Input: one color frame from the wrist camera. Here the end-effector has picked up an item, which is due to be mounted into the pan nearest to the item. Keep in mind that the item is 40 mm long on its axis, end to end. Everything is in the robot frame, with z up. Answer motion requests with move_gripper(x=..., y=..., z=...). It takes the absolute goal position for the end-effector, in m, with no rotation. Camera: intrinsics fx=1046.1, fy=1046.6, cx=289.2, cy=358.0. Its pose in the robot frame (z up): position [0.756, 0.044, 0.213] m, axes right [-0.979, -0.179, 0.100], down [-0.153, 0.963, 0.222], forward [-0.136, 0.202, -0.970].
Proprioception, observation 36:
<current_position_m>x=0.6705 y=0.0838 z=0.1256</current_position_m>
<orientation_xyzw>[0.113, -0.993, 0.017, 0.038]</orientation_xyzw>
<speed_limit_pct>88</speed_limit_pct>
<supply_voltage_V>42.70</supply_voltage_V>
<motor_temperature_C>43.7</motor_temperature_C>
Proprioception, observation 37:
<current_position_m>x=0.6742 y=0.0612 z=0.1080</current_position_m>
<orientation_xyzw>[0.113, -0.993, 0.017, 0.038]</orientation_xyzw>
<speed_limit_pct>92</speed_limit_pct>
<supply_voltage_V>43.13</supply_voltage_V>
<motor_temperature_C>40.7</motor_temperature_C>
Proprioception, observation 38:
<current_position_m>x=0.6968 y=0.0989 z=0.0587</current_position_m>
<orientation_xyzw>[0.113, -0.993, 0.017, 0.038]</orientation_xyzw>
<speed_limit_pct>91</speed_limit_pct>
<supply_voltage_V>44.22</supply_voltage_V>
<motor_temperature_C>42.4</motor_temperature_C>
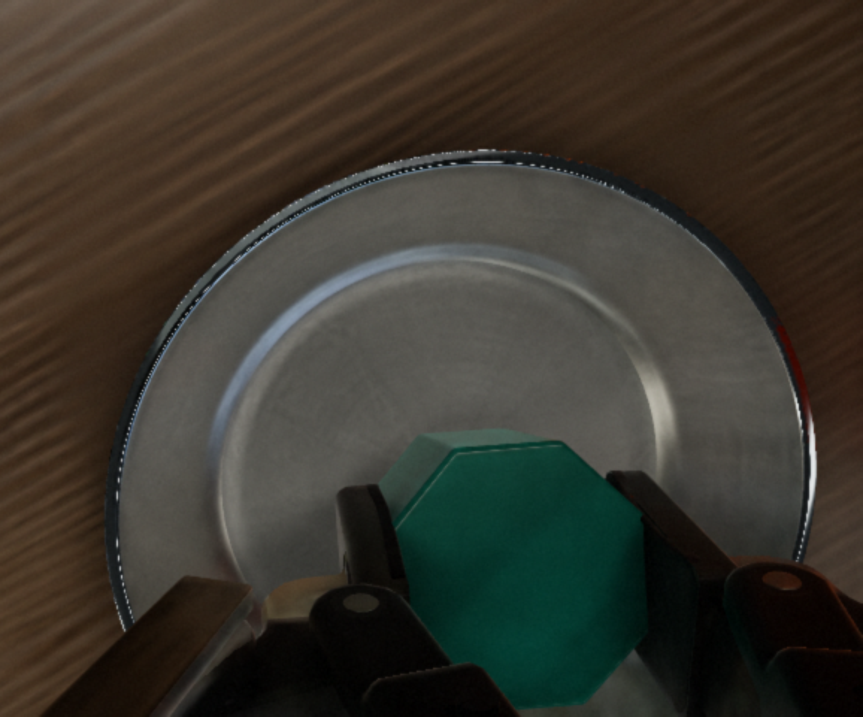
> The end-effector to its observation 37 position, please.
move_gripper(x=0.6742, y=0.0612, z=0.1080)
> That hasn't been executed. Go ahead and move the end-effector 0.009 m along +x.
move_gripper(x=0.7058, y=0.0989, z=0.0587)
